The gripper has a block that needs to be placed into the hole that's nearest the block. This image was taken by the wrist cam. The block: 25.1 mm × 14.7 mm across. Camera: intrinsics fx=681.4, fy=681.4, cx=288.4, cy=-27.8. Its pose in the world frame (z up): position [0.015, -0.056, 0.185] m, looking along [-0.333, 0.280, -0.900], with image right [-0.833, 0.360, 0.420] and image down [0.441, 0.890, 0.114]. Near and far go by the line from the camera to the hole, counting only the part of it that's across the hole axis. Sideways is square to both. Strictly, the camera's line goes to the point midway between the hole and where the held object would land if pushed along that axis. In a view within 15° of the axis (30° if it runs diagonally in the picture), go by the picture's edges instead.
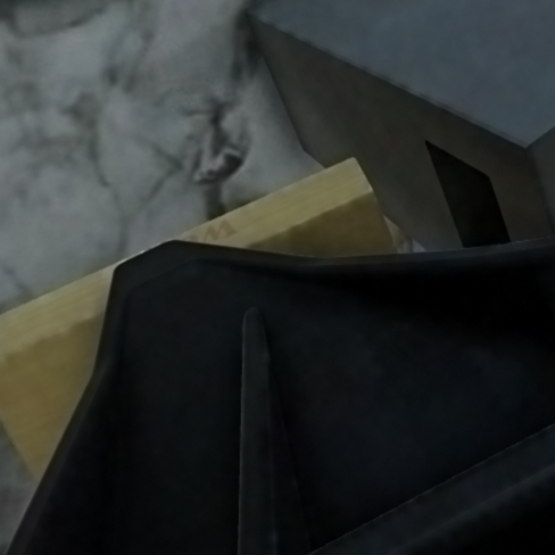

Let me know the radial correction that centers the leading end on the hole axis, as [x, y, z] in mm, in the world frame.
[0.0, 1.8, 9.9]

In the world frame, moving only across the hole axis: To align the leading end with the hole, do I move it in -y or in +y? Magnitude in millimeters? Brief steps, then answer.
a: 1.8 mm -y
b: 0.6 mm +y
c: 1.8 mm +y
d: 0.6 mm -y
Move down in the image ≈ 7.9 mm, along [0.00, 0.75, 0.66]
Move away from the camera ≈ -6.2 mm, along [0.00, 0.66, -0.75]
y: 7.9 × 0.75 + -6.2 × 0.66 = 1.8 mm
Answer: c

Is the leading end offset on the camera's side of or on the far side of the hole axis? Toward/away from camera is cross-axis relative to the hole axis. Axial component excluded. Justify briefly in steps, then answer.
Leading end at (386, 227), hole at (476, 218)
Gap along the axis ≈ 13.3 mm
Pushed straight in, it lands at (439, 189)
Its miss has a component of 11.7 px away from the camera
Scale that way ≈ 1.9 px/mm
Offset = 11.7 / 1.9 = 6.2 mm
Answer: far side

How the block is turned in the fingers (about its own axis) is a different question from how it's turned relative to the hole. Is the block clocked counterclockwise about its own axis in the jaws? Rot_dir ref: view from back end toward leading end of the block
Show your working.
Across its leading end, its midline runs from (362, 171) to (408, 282)
Square in the fingers, that would run from (365, 175) to (405, 276)
So it's rolled about 8° counterclockwise
Answer: yes

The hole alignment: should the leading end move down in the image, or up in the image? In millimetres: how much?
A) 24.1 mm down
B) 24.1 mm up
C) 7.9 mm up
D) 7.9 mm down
D

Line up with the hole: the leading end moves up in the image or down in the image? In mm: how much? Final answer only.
7.9 mm down

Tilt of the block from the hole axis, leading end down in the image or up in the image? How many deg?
11 degrees down

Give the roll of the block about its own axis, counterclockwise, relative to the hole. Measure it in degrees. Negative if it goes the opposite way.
6

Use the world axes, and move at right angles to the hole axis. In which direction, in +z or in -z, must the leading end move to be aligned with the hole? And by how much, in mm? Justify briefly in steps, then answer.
Move down in the image ≈ 7.9 mm, along [0.00, 0.75, 0.66]
Move away from the camera ≈ -6.2 mm, along [0.00, 0.66, -0.75]
z: 7.9 × 0.66 + -6.2 × -0.75 = 9.9 mm
Answer: 9.9 mm +z

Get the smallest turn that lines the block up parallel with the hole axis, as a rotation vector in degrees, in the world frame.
[0, -16, 0]

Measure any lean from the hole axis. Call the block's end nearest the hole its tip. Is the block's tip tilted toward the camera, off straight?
Yes.

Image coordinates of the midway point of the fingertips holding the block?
(177, 305)

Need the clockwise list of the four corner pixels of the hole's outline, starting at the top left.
(423, 138), (489, 176), (532, 304), (465, 254)

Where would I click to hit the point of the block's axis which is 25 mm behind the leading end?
(264, 283)
